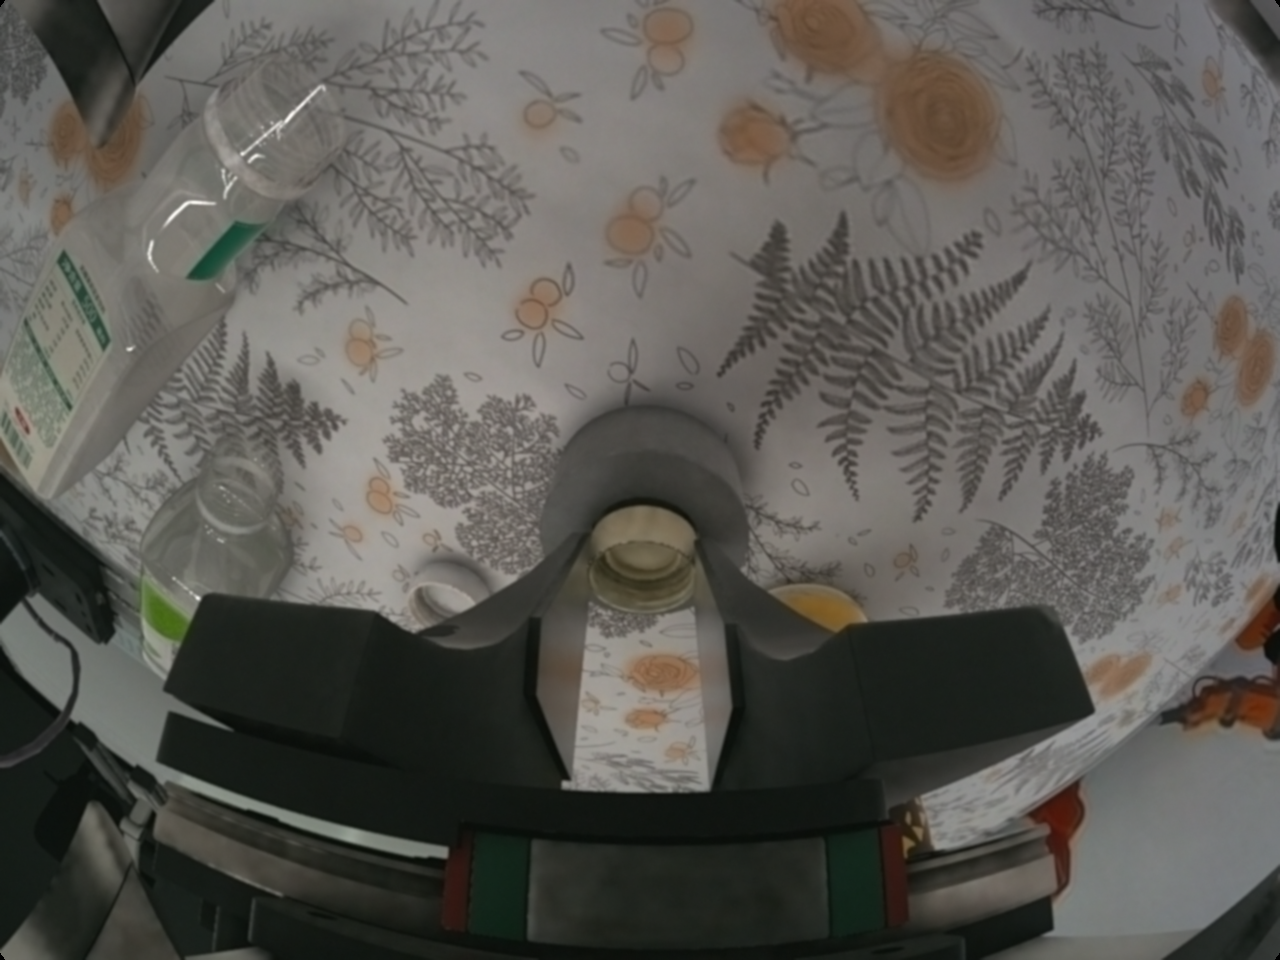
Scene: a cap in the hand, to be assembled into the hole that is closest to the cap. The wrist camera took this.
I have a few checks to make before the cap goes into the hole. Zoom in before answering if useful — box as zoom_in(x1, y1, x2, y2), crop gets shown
zoom_in(540, 430, 780, 670)
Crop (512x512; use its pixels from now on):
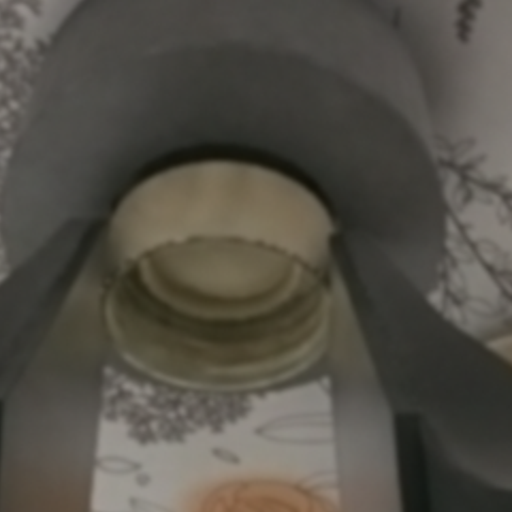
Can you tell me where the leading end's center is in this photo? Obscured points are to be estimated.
(221, 243)
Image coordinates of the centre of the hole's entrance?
(221, 241)
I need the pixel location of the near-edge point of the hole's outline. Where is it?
(226, 143)
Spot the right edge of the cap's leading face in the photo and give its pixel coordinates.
(334, 247)
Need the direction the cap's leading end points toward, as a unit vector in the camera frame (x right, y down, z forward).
[0.03, -0.64, 0.76]
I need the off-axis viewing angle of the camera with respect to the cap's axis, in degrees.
47
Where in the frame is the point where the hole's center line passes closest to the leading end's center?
(220, 260)
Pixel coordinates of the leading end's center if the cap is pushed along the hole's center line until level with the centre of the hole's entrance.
(222, 224)
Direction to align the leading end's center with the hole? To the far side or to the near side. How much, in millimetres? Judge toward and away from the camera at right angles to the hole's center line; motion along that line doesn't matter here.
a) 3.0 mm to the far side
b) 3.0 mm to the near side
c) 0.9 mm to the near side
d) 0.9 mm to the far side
a
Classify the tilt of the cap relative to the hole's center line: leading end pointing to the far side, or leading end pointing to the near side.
Near side
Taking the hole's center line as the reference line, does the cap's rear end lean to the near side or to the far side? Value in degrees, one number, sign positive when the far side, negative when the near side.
8
